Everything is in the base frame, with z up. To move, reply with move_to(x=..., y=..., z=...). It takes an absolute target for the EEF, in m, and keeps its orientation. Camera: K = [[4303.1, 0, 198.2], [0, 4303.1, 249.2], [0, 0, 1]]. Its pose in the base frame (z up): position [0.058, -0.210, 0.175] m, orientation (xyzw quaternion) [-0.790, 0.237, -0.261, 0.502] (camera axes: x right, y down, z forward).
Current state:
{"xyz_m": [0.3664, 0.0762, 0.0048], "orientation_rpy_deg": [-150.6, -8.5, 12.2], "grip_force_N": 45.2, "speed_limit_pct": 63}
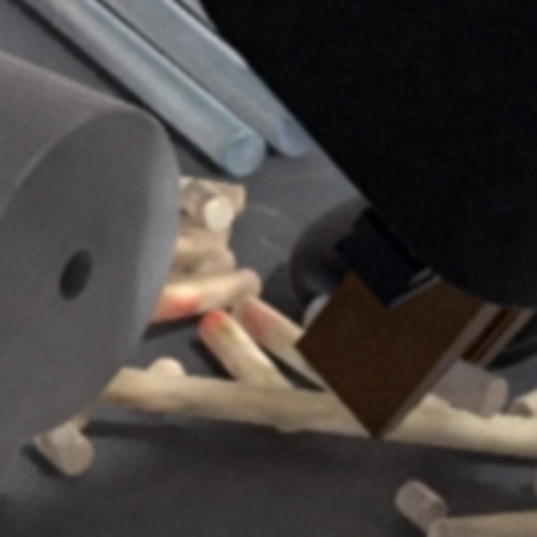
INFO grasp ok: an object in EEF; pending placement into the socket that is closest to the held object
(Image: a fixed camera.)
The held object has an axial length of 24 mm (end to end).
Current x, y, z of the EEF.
[0.3664, 0.0762, 0.0048]

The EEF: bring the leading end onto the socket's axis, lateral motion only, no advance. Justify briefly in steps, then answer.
Now at [0.3664, 0.0762, 0.0048]
Move by [-0.0028, -0.0007, -0.0058]
x: 0.3664 - 0.0028 = 0.3636
y: 0.0762 - 0.0007 = 0.0755
z: 0.0048 - 0.0058 = -0.0010
=> move_to(x=0.3636, y=0.0755, z=-0.0010)

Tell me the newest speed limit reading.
63%
